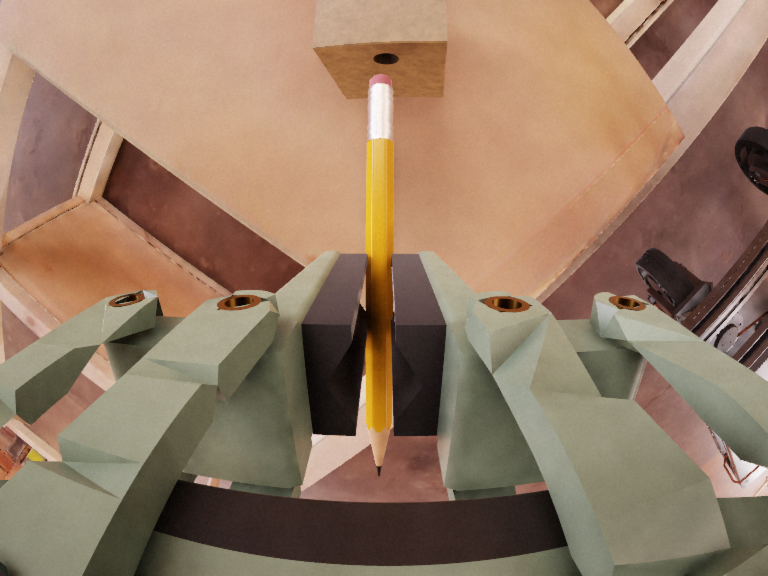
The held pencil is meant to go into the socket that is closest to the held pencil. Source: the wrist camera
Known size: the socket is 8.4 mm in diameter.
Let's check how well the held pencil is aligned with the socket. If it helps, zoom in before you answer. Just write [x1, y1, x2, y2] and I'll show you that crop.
[280, 0, 460, 180]
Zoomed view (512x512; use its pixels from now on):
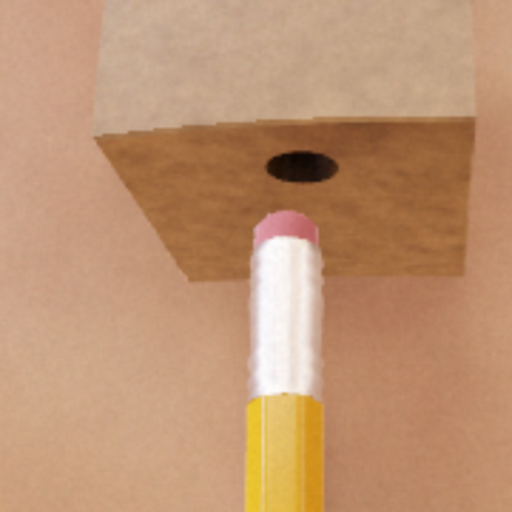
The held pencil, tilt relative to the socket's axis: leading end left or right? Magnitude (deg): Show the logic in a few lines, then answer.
Leading end at (286, 221)
30 mm back along its center line: (284, 479)
If it were straight, that would be at (281, 484)
The difference has a component of 3.2 px right
At about 9.84 px/mm, that's 3.2 / 9.84 = 0.3 mm
Its back end leans asin(0.3 / 30) = 1° that way, so its leading end points left
Answer: Left, 1 deg
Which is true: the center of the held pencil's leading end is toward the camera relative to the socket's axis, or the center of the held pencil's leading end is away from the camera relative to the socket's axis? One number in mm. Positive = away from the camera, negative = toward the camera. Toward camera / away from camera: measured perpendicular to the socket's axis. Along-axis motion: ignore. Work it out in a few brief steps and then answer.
Leading end at (286, 221), socket at (302, 167)
Gap along the axis ≈ 9.8 mm
Pushed straight in, it lands at (288, 146)
Its miss has a component of 21.4 px toward the camera
Scale that way ≈ 3.97 px/mm
Offset = 21.4 / 3.97 = 5.4 mm
Answer: -5.4
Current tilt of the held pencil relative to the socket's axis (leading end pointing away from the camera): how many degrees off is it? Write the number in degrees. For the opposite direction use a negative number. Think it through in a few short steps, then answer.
Leading end at (286, 221)
30 mm back along its center line: (284, 479)
If it were straight, that would be at (281, 484)
The difference has a component of 4.4 px toward the camera
At about 1.76 px/mm, that's 4.4 / 1.76 = 2.5 mm
Its back end leans asin(2.5 / 30) = 5° that way, so its leading end points away from the camera
Answer: 5
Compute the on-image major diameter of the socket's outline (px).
73 px
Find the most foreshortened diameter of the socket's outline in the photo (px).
32 px
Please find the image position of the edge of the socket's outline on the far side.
(301, 183)
